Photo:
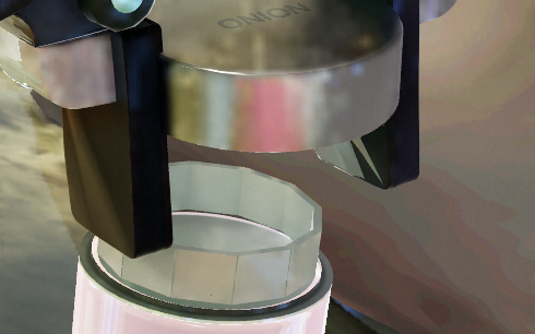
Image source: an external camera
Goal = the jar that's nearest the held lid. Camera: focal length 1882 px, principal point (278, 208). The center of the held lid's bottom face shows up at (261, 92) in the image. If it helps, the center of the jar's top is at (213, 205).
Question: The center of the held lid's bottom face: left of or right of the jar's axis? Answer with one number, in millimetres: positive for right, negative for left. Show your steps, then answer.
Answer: Lower end at (261, 92), jar at (213, 205)
Gap along the axis ≈ 24.0 mm
Pushed straight on, it lands at (243, 229)
Its miss has a component of 33.0 px right
Scale that way ≈ 6.07 px/mm
Offset = 33.0 / 6.07 = 5.4 mm
Answer: 5.4
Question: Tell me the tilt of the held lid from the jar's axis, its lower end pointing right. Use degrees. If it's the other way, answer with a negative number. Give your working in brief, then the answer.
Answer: Lower end at (261, 92)
10 mm back along its center line: (262, 34)
If it were straight, that would be at (268, 32)
The difference has a component of 6.1 px left
At about 6.43 px/mm, that's 6.1 / 6.43 = 0.9 mm
Its upper end leans asin(0.9 / 10) = 5° that way, so its lower end points right
Answer: 5
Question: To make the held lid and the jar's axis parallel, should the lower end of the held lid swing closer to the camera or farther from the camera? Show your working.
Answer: If it were straight, the held lid would be seen about 70° from end-on
It's seen about 66° from end-on
Its upper end leans 70 - 66 = 4° closer to the camera, so its lower end points farther from the camera
Answer: Closer
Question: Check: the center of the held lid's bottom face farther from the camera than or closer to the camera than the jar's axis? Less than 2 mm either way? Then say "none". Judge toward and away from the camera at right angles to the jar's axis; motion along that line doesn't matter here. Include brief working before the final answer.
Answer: Lower end at (261, 92), jar at (213, 205)
Gap along the axis ≈ 24.0 mm
Pushed straight on, it lands at (243, 229)
Its miss has a component of 20.2 px closer to the camera
Scale that way ≈ 2.49 px/mm
Offset = 20.2 / 2.49 = 8.1 mm
Answer: Closer
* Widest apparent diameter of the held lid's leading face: 275 px
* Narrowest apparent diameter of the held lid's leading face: 114 px
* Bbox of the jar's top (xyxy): [101, 161, 322, 254]
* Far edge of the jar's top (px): (219, 163)
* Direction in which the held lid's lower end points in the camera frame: [-0.03, 0.88, 0.47]
